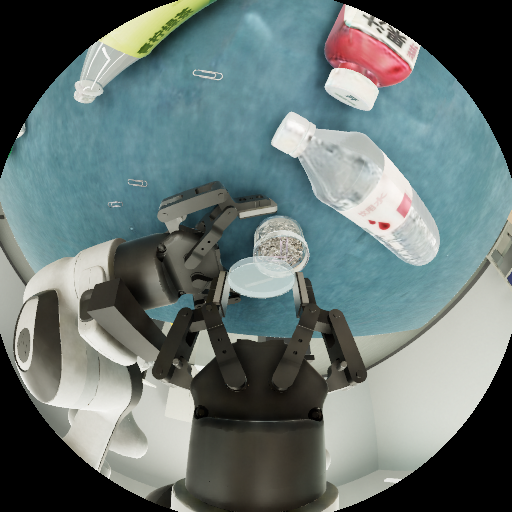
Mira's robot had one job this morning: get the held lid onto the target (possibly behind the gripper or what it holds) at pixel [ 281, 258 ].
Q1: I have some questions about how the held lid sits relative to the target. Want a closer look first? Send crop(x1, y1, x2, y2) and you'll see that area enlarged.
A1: crop(180, 200, 350, 370)
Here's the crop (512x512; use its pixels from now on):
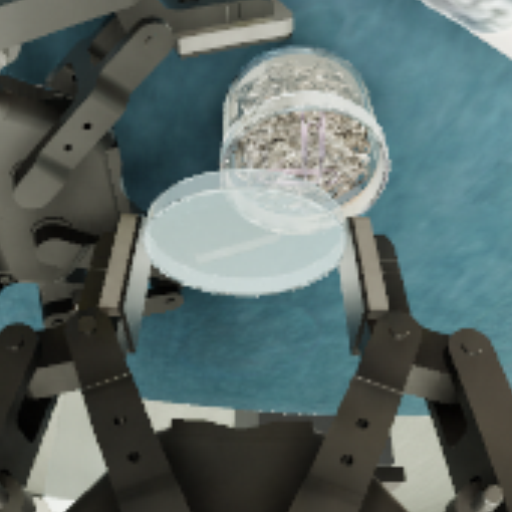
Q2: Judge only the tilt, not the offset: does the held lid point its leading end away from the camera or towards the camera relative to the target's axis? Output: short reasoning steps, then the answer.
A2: If it were straight, the held lid would be seen about 47° from end-on
It's seen about 57° from end-on
Its tail end leans 57 - 47 = 10° away from the camera, so its leading end points towards the camera
=> towards
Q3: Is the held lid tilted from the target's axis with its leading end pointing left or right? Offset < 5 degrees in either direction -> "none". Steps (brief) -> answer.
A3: Leading end at (245, 231)
10 mm back along its center line: (245, 259)
If it were straight, that would be at (245, 255)
The difference has a component of 0.7 px left
At about 3.35 px/mm, that's 0.7 / 3.35 = 0.2 mm
Its tail end leans asin(0.2 / 10) = 1° that way, so its leading end points right
=> none
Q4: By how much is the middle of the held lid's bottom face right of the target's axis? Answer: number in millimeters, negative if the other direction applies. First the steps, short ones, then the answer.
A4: Leading end at (245, 231), target at (305, 176)
Gap along the axis ≈ 21.6 mm
Pushed straight on, it lands at (245, 184)
Its miss has a component of 60.3 px left
Scale that way ≈ 2.97 px/mm
Offset = 60.3 / 2.97 = 20.3 mm
=> -20.3
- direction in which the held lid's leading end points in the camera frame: [0.03, -0.77, 0.64]
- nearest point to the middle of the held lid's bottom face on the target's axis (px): (310, 223)
